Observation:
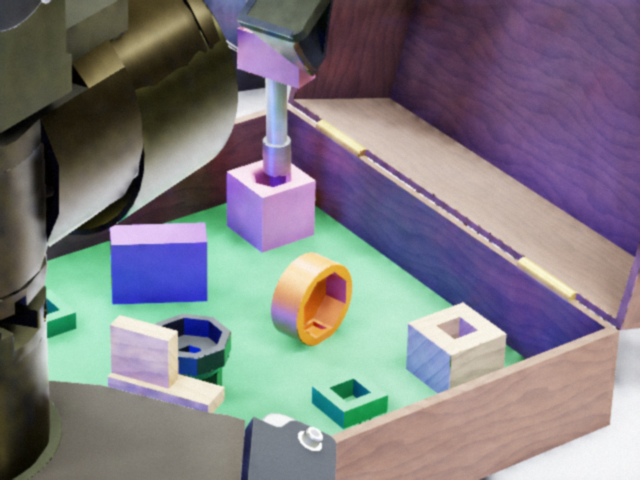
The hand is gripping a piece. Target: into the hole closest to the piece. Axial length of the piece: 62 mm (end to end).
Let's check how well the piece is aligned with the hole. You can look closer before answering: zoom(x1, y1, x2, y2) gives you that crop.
zoom(180, 60, 320, 200)
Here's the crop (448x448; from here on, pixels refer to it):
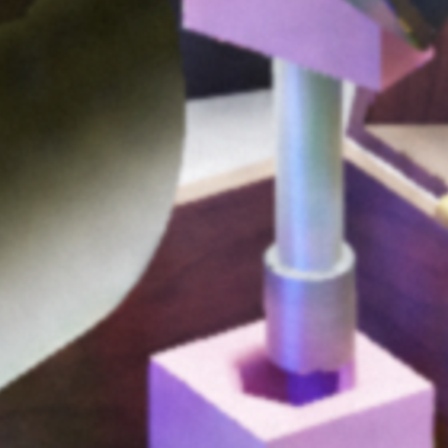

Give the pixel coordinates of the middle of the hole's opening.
x=291, y=370

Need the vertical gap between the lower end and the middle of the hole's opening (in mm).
1.0 mm

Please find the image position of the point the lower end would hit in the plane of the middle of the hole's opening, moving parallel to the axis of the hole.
x=310, y=359

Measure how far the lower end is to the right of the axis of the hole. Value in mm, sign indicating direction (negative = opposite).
2.4

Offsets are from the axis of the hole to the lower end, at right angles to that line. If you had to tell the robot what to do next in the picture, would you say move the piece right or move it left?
I'd say move it left.

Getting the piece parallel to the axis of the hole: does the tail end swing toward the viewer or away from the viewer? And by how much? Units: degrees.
Away, 1 degree

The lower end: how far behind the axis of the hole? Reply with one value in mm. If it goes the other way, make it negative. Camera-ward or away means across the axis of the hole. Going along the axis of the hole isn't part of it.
3.0

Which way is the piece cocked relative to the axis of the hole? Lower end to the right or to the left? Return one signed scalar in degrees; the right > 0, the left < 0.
1
